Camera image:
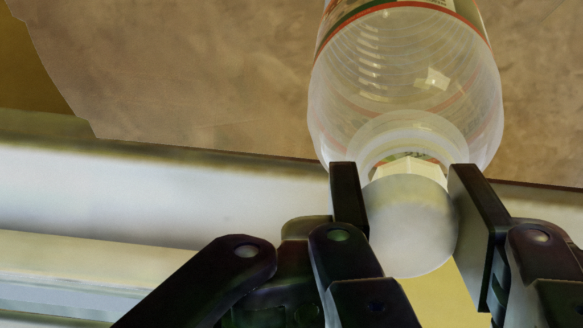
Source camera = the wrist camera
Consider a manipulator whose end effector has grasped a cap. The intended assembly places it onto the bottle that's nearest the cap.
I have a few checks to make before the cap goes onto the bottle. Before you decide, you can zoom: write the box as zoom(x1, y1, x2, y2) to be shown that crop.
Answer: zoom(250, 100, 460, 310)
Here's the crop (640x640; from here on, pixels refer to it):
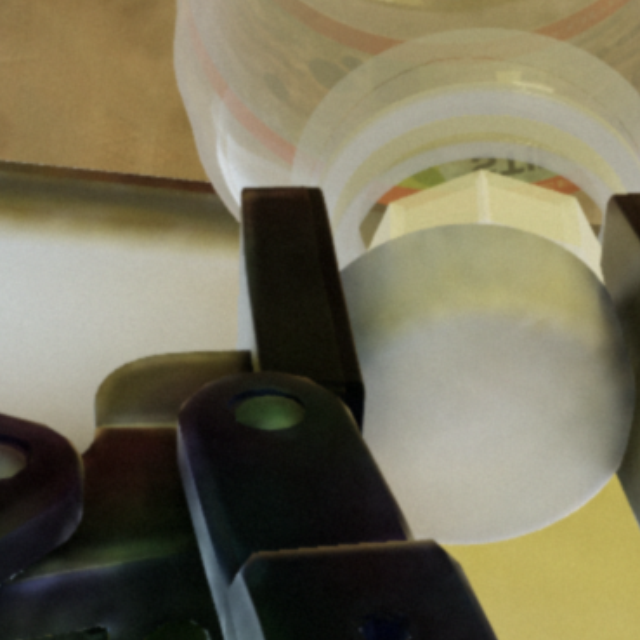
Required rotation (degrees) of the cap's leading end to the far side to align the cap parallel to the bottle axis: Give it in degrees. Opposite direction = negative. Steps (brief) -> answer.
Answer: Leading end at (457, 352)
10 mm back along its center line: (472, 427)
If it were straight, that would be at (460, 432)
The difference has a component of 3.4 px to the near side
At about 8.79 px/mm, that's 3.4 / 8.79 = 0.4 mm
Its back end leans asin(0.4 / 10) = 2° that way, so its leading end points to the far side
Answer: -2
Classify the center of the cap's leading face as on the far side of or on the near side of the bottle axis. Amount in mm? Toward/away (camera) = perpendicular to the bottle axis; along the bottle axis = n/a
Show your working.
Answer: Leading end at (457, 352), bottle at (486, 322)
Gap along the axis ≈ 3.7 mm
Pushed straight on, it lands at (455, 325)
Its miss has a component of 2.2 px to the far side
Scale that way ≈ 8.6 px/mm
Offset = 2.2 / 8.6 = 0.3 mm
Answer: Far side, 0.3 mm
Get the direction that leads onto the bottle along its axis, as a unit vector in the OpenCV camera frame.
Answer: [0.10, -0.60, 0.80]
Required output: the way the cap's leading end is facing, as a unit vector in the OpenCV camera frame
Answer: [0.01, -0.56, 0.83]
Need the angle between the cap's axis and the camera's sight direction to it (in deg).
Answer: 39°
